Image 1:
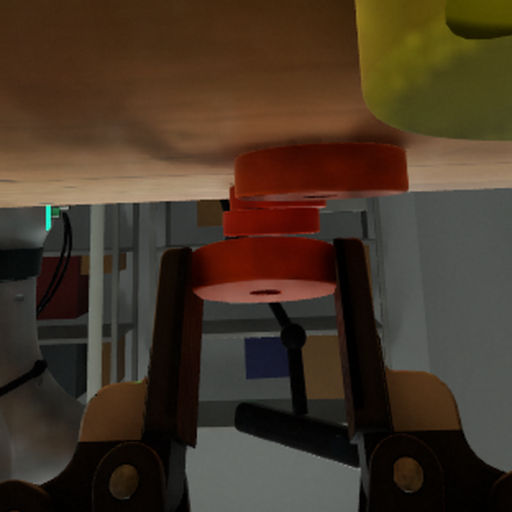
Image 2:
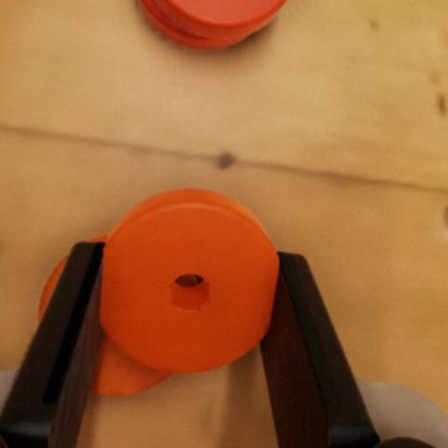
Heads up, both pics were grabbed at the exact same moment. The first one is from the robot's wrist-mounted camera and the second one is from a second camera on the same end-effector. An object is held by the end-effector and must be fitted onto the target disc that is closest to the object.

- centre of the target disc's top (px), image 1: (320, 196)
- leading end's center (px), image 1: (264, 253)
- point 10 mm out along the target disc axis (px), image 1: (323, 242)
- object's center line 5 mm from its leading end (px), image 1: (265, 274)
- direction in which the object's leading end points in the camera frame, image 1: [-0.03, -0.90, 0.44]
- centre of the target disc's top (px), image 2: (121, 315)
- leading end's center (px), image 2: (188, 270)
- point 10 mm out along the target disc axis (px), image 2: (116, 330)
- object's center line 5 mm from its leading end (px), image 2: (189, 282)
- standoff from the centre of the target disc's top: 12.6 mm
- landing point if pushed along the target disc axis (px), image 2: (185, 258)
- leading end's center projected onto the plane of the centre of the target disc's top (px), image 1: (262, 201)

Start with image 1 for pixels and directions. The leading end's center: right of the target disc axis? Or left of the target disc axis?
left

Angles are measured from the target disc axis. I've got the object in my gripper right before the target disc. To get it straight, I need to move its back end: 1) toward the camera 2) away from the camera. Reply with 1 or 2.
2

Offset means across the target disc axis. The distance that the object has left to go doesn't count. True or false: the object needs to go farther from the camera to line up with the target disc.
False

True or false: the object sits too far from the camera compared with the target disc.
True

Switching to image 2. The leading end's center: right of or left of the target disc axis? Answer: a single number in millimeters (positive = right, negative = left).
14.9

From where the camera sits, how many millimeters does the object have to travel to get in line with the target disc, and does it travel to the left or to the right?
14.9 mm, to the left

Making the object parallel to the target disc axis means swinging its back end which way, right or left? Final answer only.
right
